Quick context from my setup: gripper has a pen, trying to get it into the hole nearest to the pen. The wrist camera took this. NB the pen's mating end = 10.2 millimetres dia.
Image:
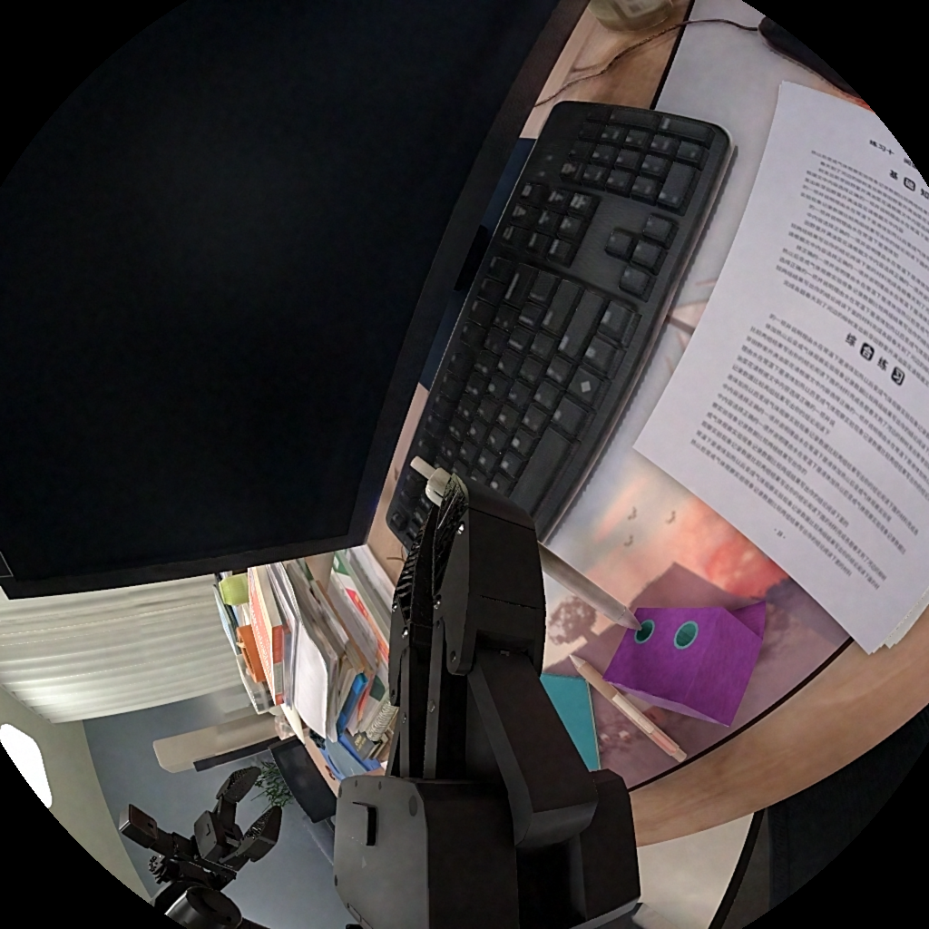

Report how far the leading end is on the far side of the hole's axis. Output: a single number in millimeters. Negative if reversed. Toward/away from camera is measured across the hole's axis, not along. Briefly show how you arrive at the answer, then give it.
Leading end at (641, 629), hole at (644, 631)
Gap along the axis ≈ 2.6 mm
Pushed straight in, it lands at (644, 631)
Its miss has a component of 0.2 px away from the camera
Scale that way ≈ 1.08 px/mm
Offset = 0.2 / 1.08 = 0.2 mm
=> +0.2
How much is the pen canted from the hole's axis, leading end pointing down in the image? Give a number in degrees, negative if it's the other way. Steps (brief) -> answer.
Leading end at (641, 629)
50 mm back along its center line: (571, 579)
If it were straight, that would be at (571, 583)
The difference has a component of 3.3 px up in the image
At about 2.09 px/mm, that's 3.3 / 2.09 = 1.6 mm
Its tail end leans asin(1.6 / 50) = 2° that way, so its leading end points down in the image
=> +2
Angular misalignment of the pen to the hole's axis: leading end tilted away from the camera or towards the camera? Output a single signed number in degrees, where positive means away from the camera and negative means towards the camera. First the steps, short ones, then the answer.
Leading end at (641, 629)
50 mm back along its center line: (571, 579)
If it were straight, that would be at (571, 583)
The difference has a component of 2.5 px away from the camera
At about 0.82 px/mm, that's 2.5 / 0.82 = 3.0 mm
Its tail end leans asin(3.0 / 50) = 3° that way, so its leading end points towards the camera
=> -3
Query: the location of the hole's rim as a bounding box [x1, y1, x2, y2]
[636, 621, 652, 641]
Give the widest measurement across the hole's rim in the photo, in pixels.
22 px
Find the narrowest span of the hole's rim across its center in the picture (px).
12 px
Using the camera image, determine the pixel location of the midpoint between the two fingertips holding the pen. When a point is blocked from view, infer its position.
(454, 487)
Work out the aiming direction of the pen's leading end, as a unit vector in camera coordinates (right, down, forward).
[0.80, 0.60, -0.07]
